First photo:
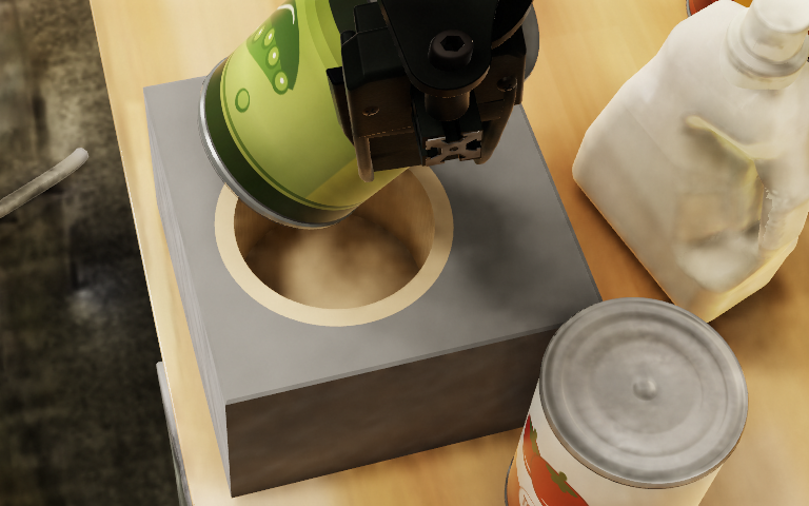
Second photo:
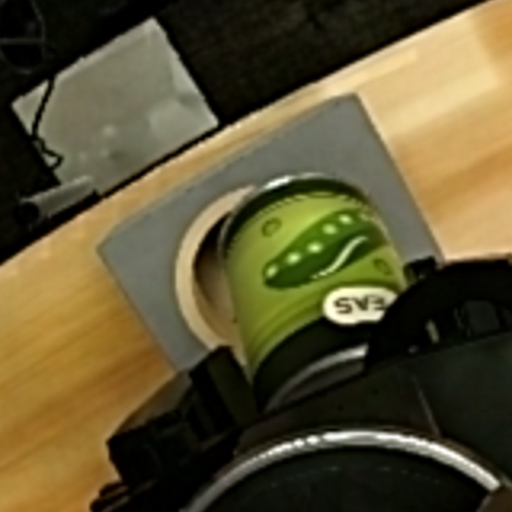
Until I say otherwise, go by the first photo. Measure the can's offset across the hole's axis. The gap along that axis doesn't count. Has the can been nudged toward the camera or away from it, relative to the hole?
Away from it
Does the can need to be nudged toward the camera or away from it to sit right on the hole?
Toward it
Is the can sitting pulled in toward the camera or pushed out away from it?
Pushed out away from the camera, 10 mm.
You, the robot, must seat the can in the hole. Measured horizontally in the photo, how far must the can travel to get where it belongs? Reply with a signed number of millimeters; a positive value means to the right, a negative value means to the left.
+12 mm
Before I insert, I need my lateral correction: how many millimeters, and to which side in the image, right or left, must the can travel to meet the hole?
12 mm, right
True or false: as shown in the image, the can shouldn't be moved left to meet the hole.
True
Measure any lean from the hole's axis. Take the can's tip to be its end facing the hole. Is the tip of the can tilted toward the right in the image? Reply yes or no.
no
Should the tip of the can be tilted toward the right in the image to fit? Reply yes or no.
yes
